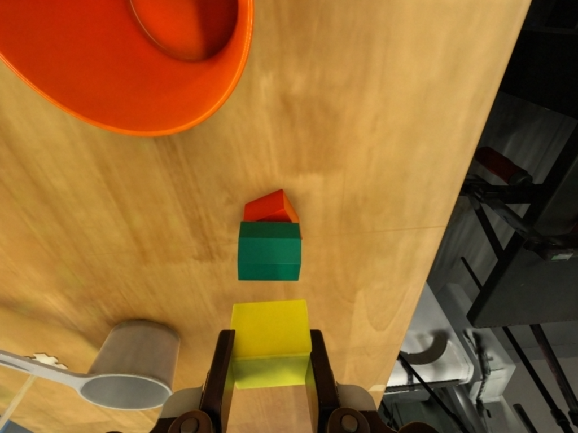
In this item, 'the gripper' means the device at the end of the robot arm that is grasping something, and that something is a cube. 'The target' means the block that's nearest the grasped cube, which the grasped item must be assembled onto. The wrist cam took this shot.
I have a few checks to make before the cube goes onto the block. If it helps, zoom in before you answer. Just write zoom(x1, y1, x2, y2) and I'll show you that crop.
zoom(200, 210, 380, 390)
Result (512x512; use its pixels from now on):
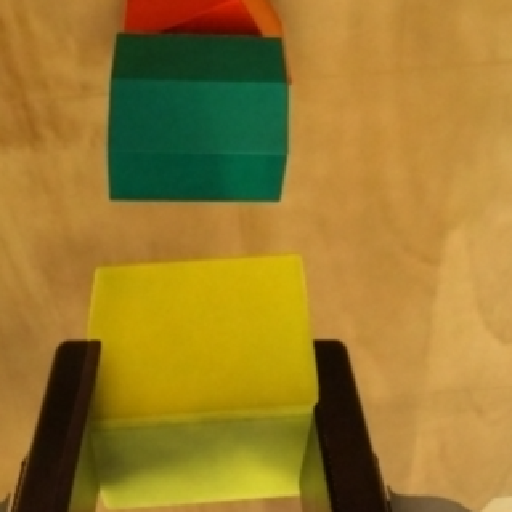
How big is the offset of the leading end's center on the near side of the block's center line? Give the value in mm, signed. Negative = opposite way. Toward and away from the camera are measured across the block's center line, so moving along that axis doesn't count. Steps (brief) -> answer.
Leading end at (205, 302), block at (196, 178)
Gap along the axis ≈ 32.8 mm
Pushed straight on, it lands at (203, 164)
Its miss has a component of 13.8 px to the near side
Scale that way ≈ 3.18 px/mm
Offset = 13.8 / 3.18 = 4.3 mm
Final answer: +4.3
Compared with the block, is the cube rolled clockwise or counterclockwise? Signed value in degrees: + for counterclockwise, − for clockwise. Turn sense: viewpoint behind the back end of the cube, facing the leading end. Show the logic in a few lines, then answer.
Across its leading end, its midline runs from (110, 309) to (300, 295)
Matched to the block, that would run from (108, 302) to (299, 302)
So it's rolled about 8° counterclockwise
Final answer: +8
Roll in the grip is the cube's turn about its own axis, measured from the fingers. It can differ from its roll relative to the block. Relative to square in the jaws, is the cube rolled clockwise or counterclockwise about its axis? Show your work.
Across its leading end, its midline runs from (110, 309) to (300, 295)
Square in the fingers, that would run from (109, 303) to (300, 301)
So it's rolled about 6° counterclockwise
Final answer: counterclockwise
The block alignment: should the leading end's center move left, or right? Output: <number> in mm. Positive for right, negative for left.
-1.6
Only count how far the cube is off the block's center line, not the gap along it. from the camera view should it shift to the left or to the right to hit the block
to the left
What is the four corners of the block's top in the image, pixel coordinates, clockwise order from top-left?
(105, 148), (289, 152), (280, 205), (107, 202)
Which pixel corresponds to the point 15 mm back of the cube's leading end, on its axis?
(206, 384)
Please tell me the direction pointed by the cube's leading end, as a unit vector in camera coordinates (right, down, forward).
[-0.05, -0.61, 0.79]
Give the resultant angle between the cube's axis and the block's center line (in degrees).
0
